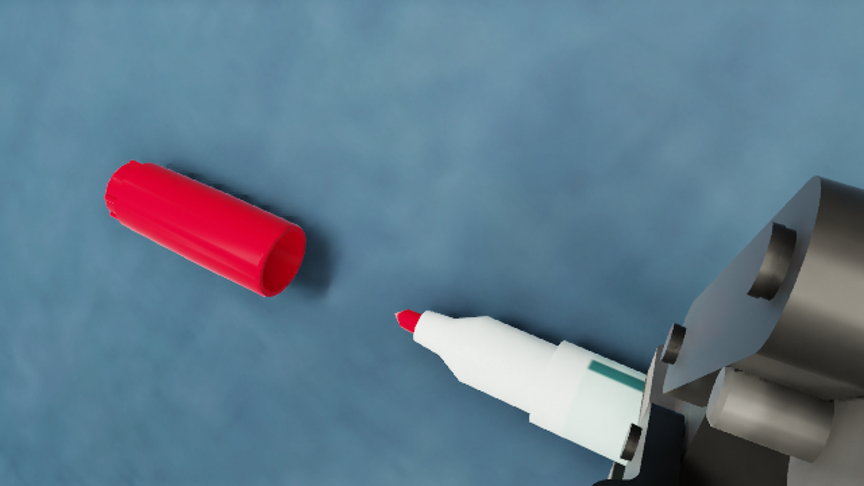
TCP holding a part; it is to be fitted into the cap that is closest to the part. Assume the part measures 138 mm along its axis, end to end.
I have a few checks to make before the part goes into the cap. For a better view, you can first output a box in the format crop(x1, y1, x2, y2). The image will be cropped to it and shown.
crop(200, 86, 600, 486)
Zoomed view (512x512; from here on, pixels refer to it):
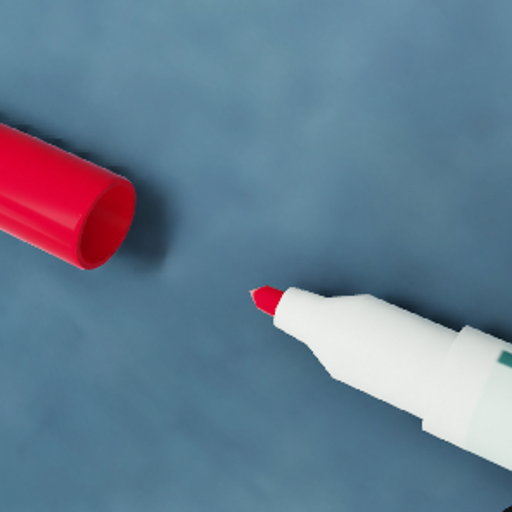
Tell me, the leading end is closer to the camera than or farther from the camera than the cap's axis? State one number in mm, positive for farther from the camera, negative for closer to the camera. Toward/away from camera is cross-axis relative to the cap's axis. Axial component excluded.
+2.0
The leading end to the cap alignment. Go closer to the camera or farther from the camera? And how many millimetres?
2.0 mm closer
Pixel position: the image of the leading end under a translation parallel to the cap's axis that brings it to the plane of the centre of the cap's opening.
(112, 226)
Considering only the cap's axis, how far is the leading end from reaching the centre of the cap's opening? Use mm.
27.3 mm
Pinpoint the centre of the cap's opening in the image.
(107, 224)
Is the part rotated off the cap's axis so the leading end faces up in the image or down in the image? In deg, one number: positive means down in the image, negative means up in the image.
+1.3
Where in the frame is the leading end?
(249, 291)
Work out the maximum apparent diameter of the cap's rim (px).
85
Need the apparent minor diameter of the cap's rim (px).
39
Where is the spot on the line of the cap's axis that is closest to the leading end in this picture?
(245, 290)
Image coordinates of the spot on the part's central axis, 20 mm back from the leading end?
(360, 339)
